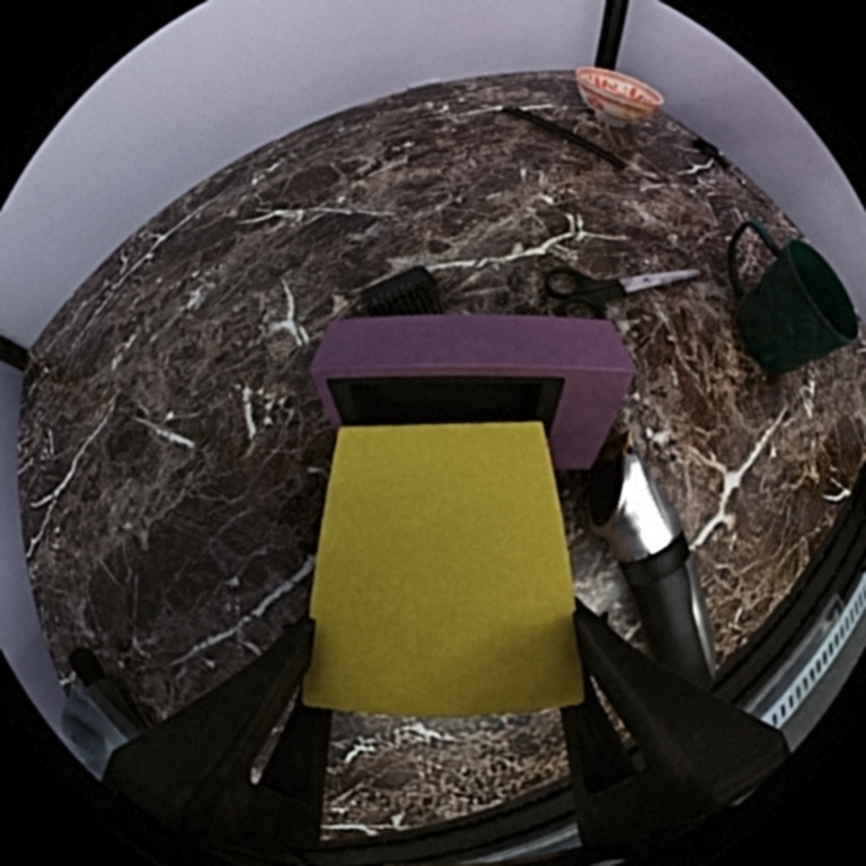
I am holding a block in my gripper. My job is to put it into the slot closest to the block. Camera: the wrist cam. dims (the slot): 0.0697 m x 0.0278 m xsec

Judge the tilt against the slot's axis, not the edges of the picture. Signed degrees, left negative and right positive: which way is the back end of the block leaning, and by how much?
+3°
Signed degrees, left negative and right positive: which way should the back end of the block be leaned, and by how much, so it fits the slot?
-3°
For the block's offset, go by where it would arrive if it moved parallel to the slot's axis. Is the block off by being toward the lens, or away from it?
Away from the lens, 3.5 mm.
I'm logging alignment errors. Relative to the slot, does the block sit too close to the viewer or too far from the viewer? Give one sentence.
It sits too far from the viewer.
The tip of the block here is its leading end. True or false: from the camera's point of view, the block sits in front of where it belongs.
False
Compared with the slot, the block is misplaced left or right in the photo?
Left
